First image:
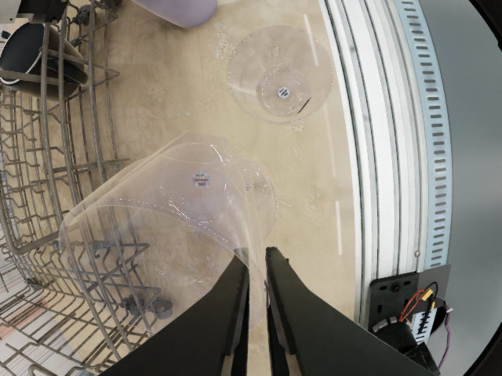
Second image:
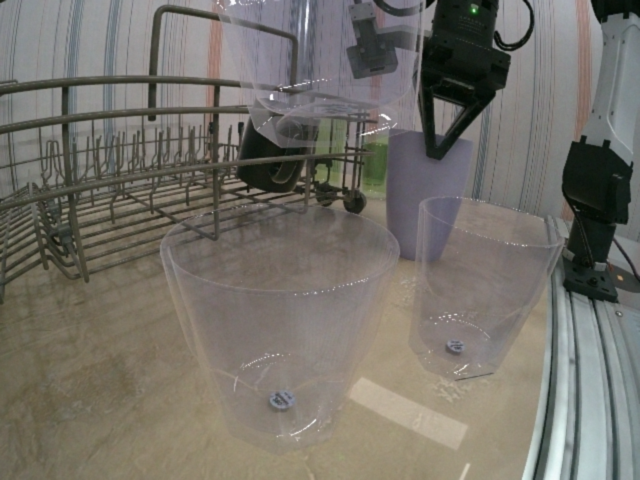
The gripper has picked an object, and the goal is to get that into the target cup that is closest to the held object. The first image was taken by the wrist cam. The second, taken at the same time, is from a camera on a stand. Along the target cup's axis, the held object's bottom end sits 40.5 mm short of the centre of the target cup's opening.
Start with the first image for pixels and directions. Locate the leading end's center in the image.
(202, 177)
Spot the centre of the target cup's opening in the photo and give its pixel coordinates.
(226, 206)
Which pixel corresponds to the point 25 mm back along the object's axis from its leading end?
(192, 198)
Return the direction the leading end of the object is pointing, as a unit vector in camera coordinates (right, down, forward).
[0.04, -0.51, 0.86]
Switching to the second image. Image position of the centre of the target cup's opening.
(279, 232)
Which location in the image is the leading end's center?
(337, 117)
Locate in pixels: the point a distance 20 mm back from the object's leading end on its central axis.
(331, 68)
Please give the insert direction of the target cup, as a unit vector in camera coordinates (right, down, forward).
[-0.05, 0.93, 0.36]
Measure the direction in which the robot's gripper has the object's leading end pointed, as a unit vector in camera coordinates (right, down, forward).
[0.11, 0.76, 0.63]
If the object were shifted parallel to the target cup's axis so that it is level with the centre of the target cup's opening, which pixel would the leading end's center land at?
(331, 215)
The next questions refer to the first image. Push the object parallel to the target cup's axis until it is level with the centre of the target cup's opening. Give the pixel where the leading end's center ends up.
(220, 170)
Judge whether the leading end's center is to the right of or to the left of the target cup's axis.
left
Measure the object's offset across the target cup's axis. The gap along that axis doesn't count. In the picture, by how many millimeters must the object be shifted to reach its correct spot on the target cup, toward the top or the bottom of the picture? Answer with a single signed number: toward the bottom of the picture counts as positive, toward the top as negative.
+29.6 mm
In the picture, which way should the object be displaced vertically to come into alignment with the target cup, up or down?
Down
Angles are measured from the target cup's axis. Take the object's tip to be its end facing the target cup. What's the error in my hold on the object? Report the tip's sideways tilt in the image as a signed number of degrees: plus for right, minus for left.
-7°
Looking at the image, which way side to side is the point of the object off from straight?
Left
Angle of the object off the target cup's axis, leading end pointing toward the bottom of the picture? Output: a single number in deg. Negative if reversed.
-20
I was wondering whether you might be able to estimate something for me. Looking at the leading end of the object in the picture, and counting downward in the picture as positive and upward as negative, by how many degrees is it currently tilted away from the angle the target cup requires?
-20°
